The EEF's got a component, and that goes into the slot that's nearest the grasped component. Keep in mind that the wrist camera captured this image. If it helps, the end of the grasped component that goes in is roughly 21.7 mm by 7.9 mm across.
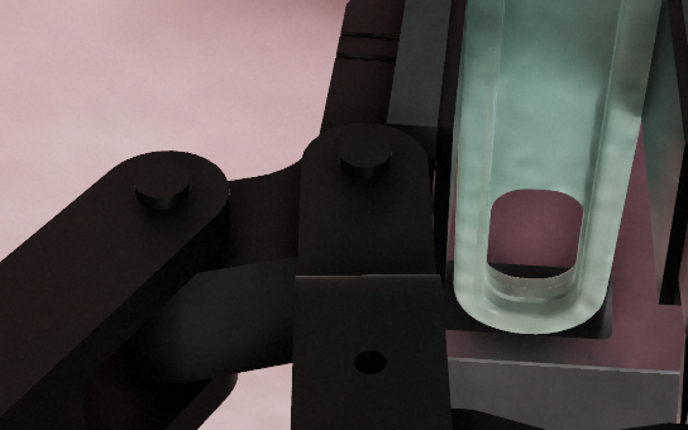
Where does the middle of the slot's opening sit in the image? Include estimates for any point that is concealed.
(525, 299)

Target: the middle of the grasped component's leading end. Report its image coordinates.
(525, 315)

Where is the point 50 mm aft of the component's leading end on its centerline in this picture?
(554, 66)

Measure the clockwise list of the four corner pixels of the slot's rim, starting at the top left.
(441, 259), (611, 270), (612, 340), (436, 329)

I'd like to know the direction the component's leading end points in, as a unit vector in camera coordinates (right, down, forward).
[-0.04, 0.72, 0.70]

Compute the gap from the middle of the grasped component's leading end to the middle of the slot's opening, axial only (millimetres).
3.4 mm

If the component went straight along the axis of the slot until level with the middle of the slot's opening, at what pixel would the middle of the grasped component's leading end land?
(523, 327)

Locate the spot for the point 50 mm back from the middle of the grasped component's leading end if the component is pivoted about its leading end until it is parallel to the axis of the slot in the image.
(551, 102)

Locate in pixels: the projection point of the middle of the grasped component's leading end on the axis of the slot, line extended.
(527, 287)

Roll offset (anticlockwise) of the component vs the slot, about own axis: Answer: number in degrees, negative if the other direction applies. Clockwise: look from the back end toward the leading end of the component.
-0.2

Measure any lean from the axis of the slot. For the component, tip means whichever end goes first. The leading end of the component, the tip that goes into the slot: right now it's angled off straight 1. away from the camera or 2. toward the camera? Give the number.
2

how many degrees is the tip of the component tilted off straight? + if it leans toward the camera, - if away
+6.8°

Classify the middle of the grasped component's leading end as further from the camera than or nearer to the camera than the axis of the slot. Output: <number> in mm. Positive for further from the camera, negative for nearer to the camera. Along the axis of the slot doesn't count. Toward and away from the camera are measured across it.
-4.7
